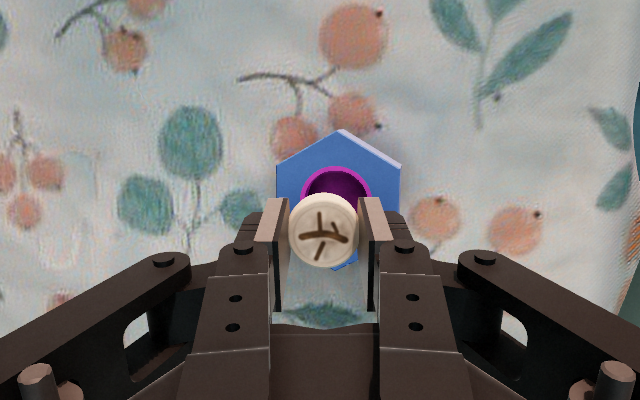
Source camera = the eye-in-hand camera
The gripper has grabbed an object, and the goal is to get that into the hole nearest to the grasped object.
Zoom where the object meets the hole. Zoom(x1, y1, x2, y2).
zoom(230, 130, 400, 300)
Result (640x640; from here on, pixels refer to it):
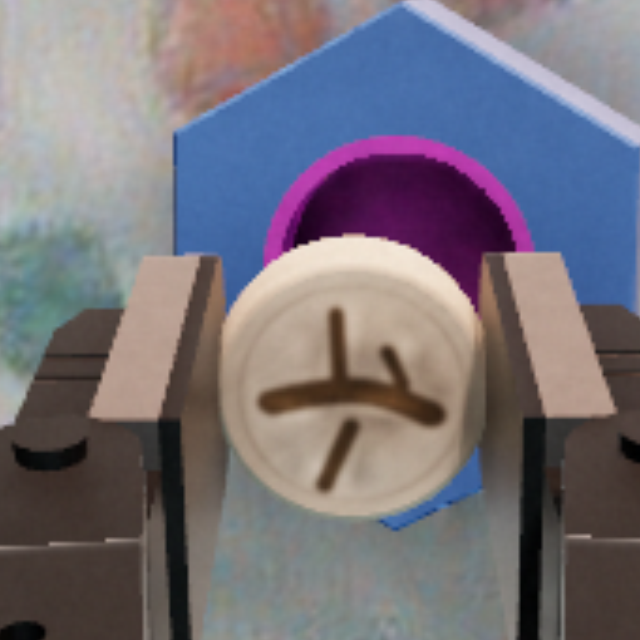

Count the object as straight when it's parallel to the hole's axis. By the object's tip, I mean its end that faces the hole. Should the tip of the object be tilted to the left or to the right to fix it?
The tip should be tilted to the right.

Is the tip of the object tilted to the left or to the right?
The tip is tilted to the left.

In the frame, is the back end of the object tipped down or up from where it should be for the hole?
down

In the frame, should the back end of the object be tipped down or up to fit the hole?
up

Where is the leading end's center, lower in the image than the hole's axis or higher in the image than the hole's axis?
Lower

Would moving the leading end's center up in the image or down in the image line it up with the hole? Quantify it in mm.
Up, 4 mm

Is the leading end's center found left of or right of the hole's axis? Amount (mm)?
Right, 1 mm

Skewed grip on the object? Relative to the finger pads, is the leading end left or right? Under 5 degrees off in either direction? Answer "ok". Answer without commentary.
ok
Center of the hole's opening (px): (397, 273)
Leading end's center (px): (352, 360)
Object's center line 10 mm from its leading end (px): (352, 395)
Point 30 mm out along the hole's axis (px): (340, 330)
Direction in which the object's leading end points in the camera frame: [0.01, -0.25, 0.97]
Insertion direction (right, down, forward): [0.21, -0.17, 0.96]
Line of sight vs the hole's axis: 14 degrees

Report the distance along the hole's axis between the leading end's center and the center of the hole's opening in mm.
Can't tell exactly when looking along the axis: about 12 to 32 mm. A side view would settle it.
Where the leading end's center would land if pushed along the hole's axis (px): (402, 306)
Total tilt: 12 degrees
